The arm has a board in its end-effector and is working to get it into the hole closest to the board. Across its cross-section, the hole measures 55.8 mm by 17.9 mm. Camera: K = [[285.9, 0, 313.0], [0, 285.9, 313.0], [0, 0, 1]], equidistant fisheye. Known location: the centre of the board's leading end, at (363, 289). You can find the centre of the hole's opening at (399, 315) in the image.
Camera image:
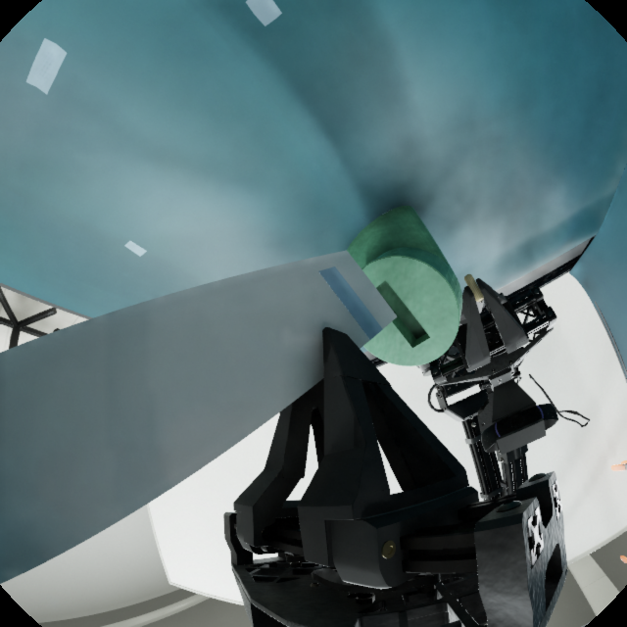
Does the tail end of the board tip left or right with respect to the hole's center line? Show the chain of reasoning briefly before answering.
Leading end at (363, 289)
50 mm back along its center line: (320, 311)
If it were straight, that would be at (327, 320)
The difference has a component of 7.9 px left
At about 1.77 px/mm, that's 7.9 / 1.77 = 4.5 mm
Its tail end leans asin(4.5 / 50) = 5° that way, so its leading end points right
Final answer: Left

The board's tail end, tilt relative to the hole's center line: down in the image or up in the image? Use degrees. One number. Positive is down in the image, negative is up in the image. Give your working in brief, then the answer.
Leading end at (363, 289)
50 mm back along its center line: (320, 311)
If it were straight, that would be at (327, 320)
The difference has a component of 7.5 px up in the image
At about 1.74 px/mm, that's 7.5 / 1.74 = 4.3 mm
Its tail end leans asin(4.3 / 50) = 5° that way, so its leading end points down in the image
Final answer: -5

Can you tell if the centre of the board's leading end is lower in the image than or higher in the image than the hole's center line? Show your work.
Leading end at (363, 289), hole at (399, 315)
Gap along the axis ≈ 32.2 mm
Pushed straight in, it lands at (379, 276)
Its miss has a component of 33.7 px up in the image
Scale that way ≈ 1.22 px/mm
Offset = 33.7 / 1.22 = 27.6 mm
Final answer: Higher

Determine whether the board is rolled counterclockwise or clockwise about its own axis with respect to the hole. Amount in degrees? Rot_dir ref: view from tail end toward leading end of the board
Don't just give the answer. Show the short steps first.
Across its leading end, its midline runs from (339, 257) to (388, 323)
Matched to the hole, that would run from (339, 257) to (387, 323)
So it's rolled about 1° counterclockwise
Final answer: Counterclockwise, 1 deg

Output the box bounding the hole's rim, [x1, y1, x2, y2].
[369, 280, 430, 348]

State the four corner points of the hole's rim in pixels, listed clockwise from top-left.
(369, 293), (385, 280), (430, 337), (412, 348)
